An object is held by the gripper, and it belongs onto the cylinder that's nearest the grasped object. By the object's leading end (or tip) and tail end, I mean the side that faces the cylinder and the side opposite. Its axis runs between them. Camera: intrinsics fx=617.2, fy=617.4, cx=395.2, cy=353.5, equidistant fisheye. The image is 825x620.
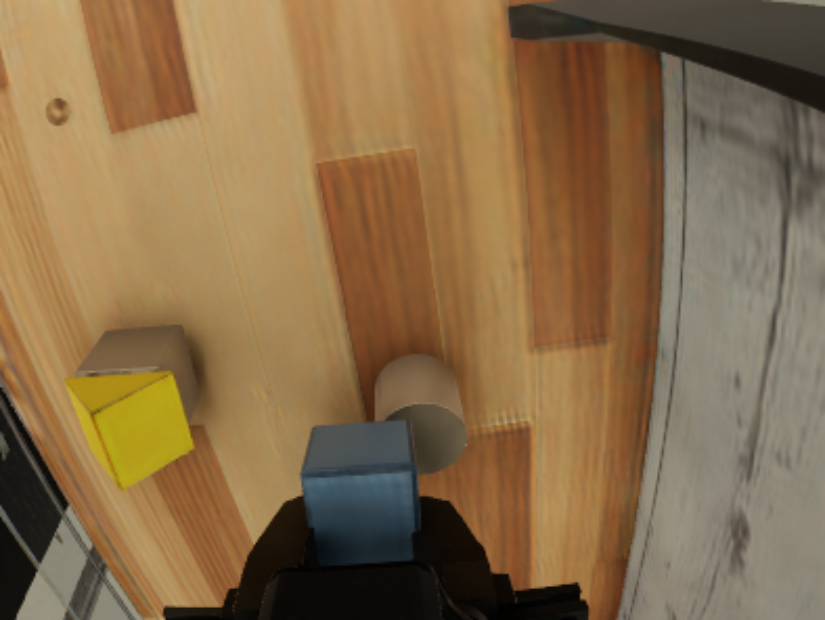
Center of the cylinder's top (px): [421, 441]
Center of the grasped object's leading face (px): [370, 513]
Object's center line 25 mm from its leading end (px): [369, 563]
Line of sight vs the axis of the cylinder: 39 degrees
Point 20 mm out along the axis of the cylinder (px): [426, 484]
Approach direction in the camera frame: [-0.04, -0.50, 0.86]
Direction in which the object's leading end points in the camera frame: [-0.03, -0.30, 0.95]
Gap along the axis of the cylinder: 17.5 mm
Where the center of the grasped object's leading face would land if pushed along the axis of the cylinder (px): [370, 474]
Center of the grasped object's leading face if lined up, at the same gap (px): [425, 479]

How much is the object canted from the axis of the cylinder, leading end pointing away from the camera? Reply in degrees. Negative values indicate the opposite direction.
13

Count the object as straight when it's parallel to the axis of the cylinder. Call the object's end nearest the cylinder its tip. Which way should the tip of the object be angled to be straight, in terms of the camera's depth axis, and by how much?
Toward the camera, 13°

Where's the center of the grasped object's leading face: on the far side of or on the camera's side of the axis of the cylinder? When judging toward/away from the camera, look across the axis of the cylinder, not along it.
Far side

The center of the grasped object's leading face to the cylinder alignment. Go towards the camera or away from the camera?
Towards

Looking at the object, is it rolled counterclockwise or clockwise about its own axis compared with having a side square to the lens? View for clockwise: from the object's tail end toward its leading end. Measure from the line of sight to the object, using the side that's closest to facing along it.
Counterclockwise
